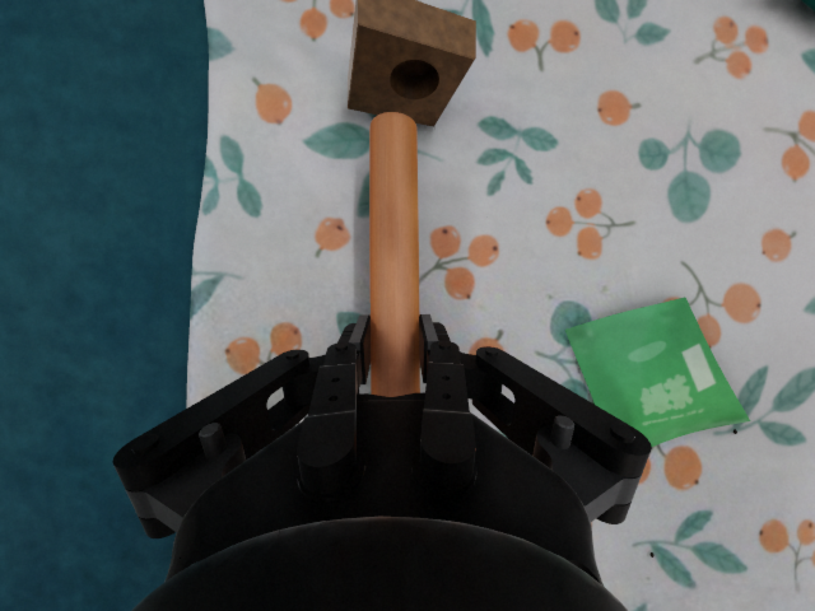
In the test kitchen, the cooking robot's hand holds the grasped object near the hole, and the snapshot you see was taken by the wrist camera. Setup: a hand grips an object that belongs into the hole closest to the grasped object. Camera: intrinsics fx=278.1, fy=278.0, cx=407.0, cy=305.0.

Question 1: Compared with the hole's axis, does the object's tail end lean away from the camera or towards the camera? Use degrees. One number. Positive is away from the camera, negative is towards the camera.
0

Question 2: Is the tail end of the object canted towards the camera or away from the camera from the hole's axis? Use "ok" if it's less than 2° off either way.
ok

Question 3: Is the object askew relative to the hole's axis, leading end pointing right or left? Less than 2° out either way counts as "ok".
ok

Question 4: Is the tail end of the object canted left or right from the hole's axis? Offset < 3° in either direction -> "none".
none

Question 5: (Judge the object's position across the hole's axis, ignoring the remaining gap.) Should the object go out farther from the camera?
No

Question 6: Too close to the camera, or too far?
Too far.

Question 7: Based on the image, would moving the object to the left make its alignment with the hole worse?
Yes

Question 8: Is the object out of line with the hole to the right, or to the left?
left
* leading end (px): (393, 126)
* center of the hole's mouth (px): (414, 81)
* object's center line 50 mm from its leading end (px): (394, 215)
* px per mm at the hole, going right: 1.8
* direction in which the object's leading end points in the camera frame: [-0.01, -1.00, 0.01]
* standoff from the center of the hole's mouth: 24.4 mm
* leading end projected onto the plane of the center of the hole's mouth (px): (393, 84)
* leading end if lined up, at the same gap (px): (414, 124)
